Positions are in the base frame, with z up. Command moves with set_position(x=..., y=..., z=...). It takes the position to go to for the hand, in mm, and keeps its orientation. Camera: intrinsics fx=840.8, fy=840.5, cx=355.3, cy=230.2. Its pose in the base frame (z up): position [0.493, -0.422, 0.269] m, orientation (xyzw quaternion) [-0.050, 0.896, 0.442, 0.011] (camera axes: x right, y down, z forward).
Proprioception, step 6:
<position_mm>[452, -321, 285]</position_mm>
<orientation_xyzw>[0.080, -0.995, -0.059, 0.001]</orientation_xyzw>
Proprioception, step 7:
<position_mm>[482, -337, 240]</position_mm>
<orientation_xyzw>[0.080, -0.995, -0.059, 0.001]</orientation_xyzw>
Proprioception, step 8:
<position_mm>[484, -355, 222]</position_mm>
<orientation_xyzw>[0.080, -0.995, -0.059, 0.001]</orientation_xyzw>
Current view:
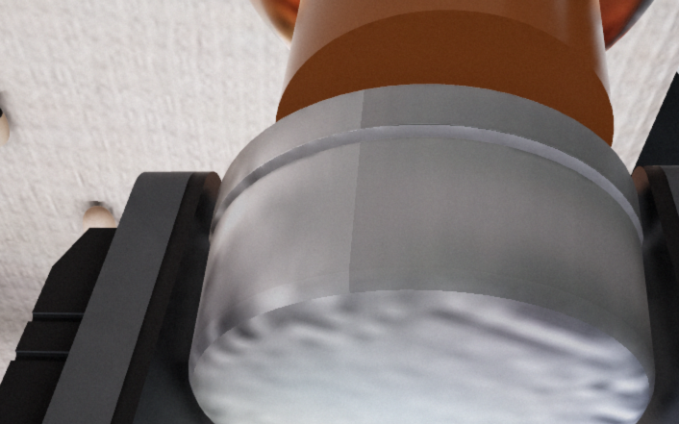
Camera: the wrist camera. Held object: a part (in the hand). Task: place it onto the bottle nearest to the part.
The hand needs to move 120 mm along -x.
set_position(x=364, y=-355, z=222)

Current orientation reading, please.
[0.080, -0.995, -0.059, 0.001]
